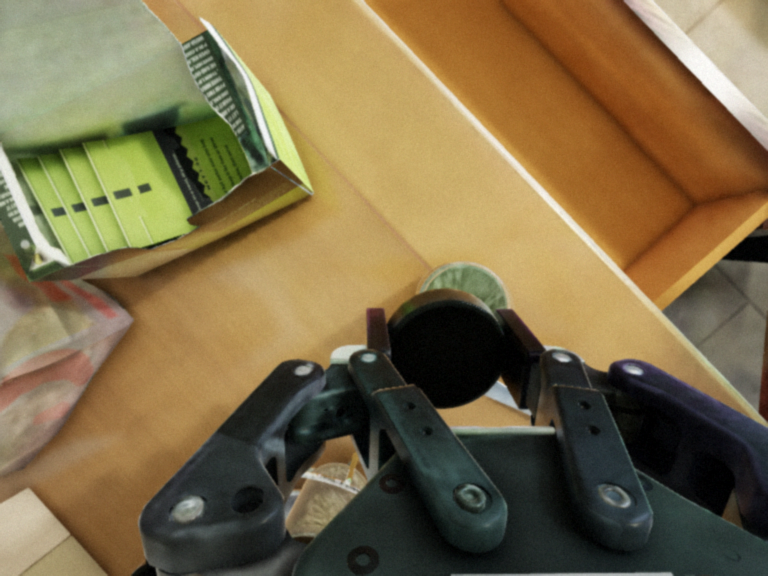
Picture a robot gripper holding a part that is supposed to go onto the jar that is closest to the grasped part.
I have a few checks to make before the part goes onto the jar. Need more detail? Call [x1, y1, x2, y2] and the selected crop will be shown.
[340, 210, 550, 420]
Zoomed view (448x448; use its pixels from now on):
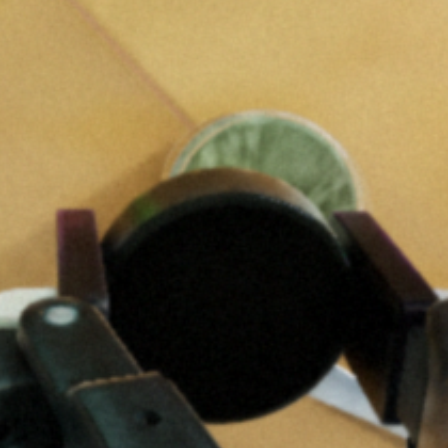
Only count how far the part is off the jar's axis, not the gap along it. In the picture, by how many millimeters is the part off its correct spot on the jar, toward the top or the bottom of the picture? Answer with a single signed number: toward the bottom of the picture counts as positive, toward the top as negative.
+11 mm
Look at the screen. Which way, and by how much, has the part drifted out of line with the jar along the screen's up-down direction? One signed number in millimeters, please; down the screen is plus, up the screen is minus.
+11 mm
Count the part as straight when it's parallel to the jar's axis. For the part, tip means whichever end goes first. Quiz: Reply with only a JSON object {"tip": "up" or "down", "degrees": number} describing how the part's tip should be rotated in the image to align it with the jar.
{"tip": "down", "degrees": 19}
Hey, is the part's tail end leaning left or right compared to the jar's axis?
right
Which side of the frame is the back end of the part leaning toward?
Right
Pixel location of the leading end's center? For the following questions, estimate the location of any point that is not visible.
(215, 282)
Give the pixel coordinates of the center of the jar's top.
(265, 209)
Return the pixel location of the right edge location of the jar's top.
(354, 210)
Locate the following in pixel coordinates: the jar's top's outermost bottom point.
(264, 297)
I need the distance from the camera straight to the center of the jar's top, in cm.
19.8 cm
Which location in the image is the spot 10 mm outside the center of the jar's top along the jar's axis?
(271, 214)
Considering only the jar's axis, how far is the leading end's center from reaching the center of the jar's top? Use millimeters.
Hard to tell from nearly end-on: probably 19 to 40 mm. A look from the side would help.
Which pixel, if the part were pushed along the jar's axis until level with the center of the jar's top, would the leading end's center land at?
(206, 259)
